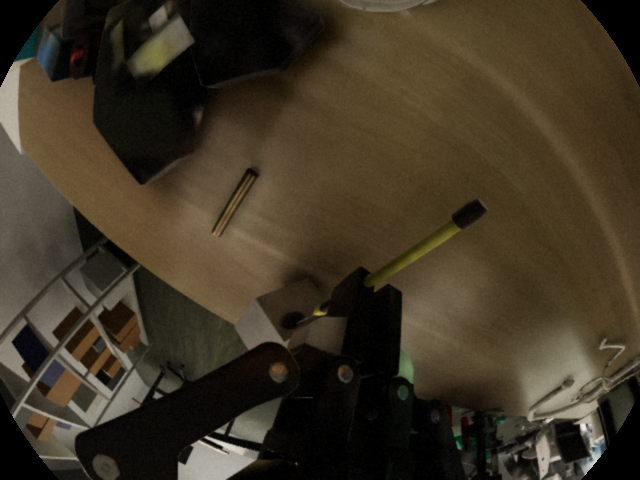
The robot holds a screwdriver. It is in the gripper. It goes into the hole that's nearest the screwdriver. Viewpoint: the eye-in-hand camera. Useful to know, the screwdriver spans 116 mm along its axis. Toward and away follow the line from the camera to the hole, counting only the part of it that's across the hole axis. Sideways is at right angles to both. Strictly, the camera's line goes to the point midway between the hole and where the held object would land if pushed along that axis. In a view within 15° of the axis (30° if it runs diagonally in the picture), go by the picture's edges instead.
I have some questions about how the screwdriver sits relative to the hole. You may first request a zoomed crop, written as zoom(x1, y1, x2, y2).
zoom(240, 260, 350, 370)
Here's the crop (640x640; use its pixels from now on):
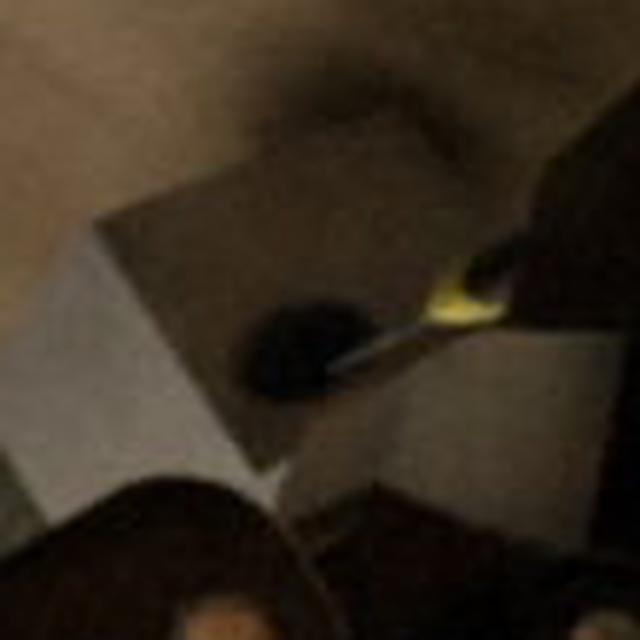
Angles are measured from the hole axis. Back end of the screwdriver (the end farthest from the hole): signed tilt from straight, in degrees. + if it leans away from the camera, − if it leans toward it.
-10.3°
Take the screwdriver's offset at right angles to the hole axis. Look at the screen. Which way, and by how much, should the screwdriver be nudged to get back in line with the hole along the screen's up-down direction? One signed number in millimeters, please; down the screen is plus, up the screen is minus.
-2.6 mm
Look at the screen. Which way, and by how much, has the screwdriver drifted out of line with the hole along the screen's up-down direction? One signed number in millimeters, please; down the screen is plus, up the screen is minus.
+2.6 mm
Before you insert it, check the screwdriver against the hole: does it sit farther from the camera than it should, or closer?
Closer
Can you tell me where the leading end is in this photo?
(323, 372)
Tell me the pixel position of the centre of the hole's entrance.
(307, 352)
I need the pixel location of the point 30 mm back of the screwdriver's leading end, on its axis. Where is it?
(478, 286)
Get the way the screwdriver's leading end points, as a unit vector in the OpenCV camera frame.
[-0.51, 0.51, 0.69]
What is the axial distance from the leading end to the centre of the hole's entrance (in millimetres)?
6.6 mm
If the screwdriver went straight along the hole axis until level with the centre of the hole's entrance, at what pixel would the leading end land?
(293, 397)
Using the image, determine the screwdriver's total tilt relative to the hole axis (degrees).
12.0°
